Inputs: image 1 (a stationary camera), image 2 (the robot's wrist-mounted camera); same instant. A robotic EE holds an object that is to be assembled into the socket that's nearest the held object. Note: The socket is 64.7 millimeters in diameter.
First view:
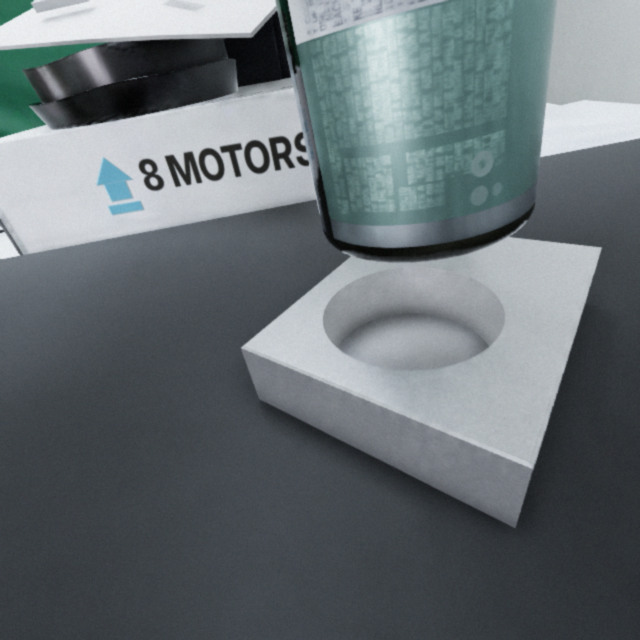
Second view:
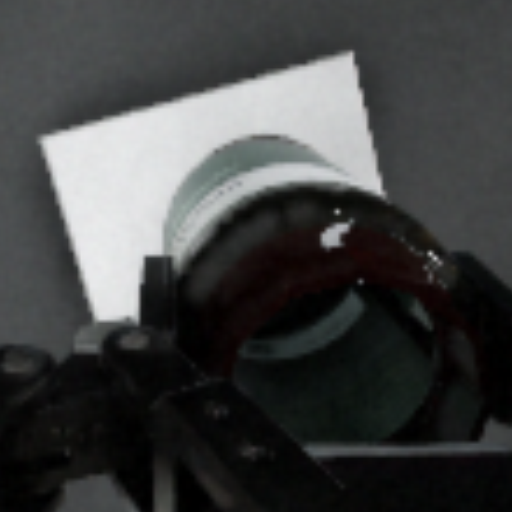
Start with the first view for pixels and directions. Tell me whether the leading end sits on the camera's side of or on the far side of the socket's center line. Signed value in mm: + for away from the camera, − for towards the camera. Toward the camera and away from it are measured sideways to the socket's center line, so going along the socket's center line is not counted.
3
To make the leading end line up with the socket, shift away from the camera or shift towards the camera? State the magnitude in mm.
towards, 3 mm
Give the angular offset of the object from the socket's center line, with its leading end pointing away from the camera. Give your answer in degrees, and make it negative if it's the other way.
-1
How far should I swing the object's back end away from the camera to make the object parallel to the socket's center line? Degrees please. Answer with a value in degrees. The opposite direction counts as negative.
-1
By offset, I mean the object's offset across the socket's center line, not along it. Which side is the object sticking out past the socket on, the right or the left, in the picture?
right
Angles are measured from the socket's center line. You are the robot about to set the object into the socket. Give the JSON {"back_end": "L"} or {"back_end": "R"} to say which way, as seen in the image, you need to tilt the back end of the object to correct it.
{"back_end": "R"}
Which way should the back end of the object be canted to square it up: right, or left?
It should be canted right.
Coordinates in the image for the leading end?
(421, 223)
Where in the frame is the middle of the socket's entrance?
(408, 309)
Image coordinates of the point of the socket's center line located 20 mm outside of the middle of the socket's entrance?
(407, 261)
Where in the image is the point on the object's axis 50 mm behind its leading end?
(410, 35)
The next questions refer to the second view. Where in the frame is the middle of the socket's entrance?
(263, 221)
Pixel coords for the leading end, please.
(259, 234)
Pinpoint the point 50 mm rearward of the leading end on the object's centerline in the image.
(287, 284)
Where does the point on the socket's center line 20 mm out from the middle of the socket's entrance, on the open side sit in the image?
(270, 232)
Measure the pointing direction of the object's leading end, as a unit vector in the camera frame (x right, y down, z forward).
[-0.01, -0.23, 0.97]
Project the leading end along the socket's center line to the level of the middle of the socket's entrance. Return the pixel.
(249, 217)
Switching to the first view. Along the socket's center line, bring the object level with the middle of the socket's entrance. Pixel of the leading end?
(421, 304)
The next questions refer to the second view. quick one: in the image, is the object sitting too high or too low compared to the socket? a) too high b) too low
a
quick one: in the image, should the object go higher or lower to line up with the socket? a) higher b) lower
b
